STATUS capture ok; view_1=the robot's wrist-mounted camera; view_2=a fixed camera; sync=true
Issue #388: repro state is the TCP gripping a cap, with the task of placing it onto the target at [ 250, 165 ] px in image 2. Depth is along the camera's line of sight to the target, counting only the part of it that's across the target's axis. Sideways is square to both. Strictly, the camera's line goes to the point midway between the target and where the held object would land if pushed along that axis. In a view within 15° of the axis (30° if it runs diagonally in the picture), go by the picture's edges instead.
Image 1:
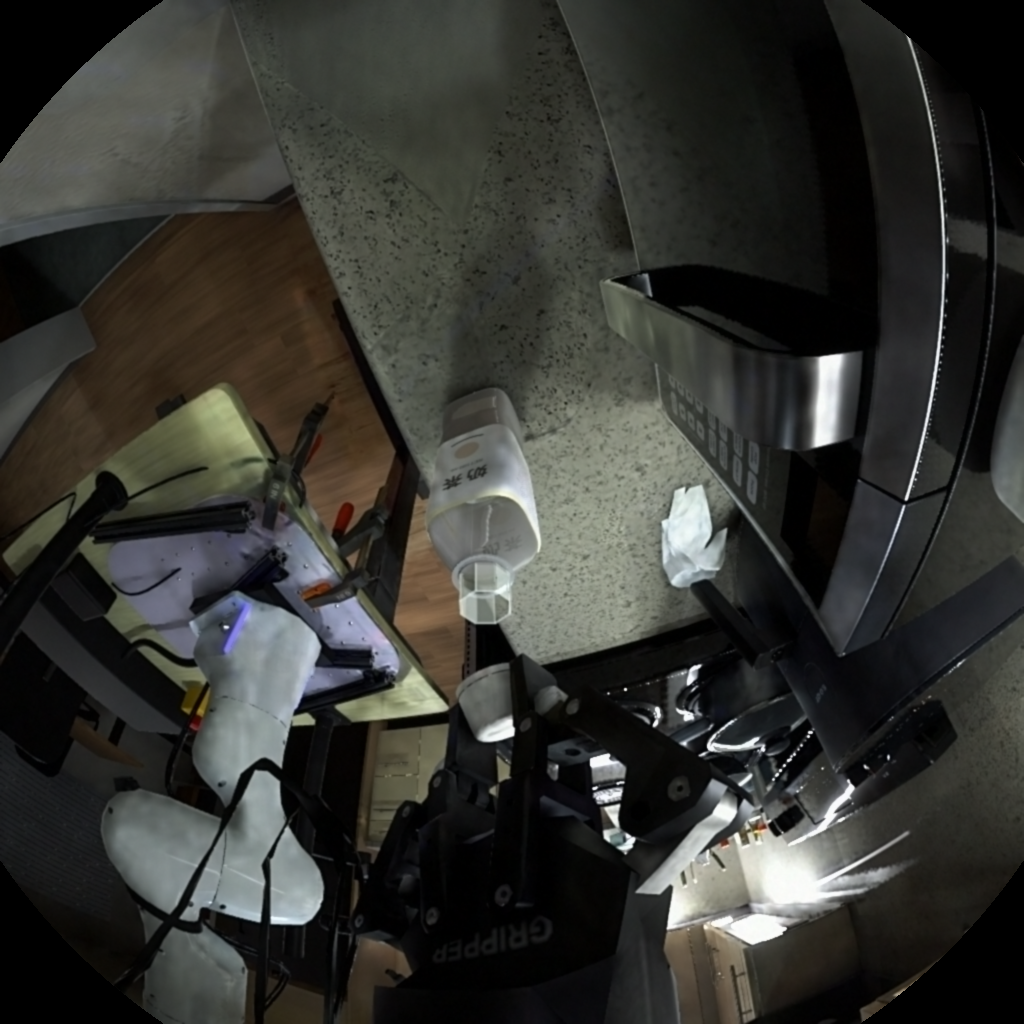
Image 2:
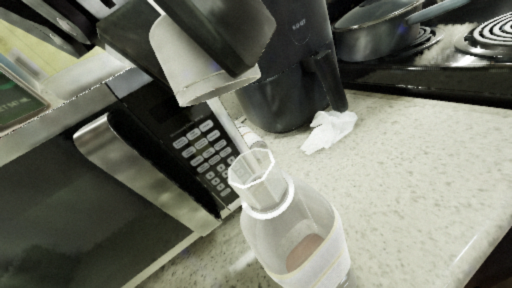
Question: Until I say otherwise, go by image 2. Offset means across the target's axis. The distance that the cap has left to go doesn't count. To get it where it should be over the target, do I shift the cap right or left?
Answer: left

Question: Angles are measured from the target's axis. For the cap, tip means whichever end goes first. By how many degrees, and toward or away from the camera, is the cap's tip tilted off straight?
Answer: 19 degrees, toward the camera.

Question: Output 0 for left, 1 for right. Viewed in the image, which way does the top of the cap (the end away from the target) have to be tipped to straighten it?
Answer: 0

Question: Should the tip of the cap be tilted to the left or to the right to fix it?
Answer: The tip should be tilted to the right.
